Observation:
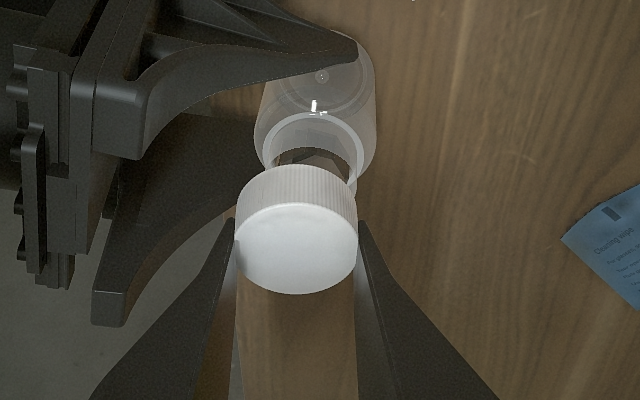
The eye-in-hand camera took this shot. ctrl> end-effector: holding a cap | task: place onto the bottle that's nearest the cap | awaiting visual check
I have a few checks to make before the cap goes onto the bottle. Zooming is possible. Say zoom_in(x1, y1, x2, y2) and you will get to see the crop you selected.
zoom_in(180, 90, 400, 310)
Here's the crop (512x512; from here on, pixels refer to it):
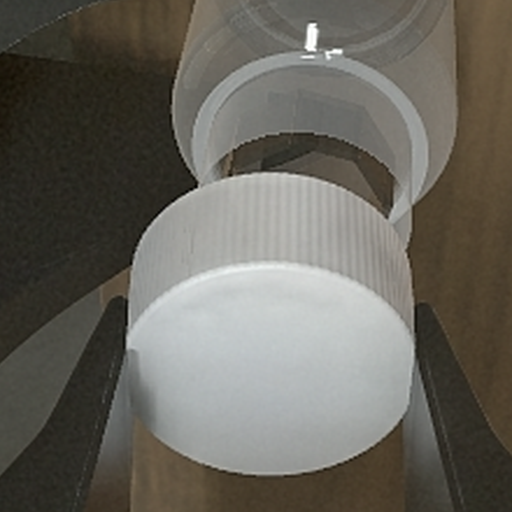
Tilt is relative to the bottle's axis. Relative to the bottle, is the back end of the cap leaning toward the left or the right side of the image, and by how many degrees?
Toward the right side, 4.2 degrees
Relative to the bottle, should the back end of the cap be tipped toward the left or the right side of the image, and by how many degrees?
Toward the left side, 4.2 degrees
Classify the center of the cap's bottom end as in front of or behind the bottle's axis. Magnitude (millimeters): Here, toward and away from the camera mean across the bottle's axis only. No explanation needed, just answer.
in front, 5.1 mm
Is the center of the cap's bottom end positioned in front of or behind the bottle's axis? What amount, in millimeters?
in front, 5.1 mm
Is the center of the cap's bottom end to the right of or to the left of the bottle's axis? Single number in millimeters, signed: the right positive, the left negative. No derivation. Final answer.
-3.4
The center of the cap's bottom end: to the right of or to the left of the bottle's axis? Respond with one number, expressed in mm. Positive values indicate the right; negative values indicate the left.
-3.4
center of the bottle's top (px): (304, 211)
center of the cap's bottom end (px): (271, 283)
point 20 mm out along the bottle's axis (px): (295, 301)
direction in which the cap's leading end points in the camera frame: [-0.02, -0.64, 0.77]
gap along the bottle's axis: 22.6 mm
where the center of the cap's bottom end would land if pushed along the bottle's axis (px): (283, 181)
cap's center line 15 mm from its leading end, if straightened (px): (261, 361)
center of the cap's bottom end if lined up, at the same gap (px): (293, 314)
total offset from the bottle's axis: 6.1 mm
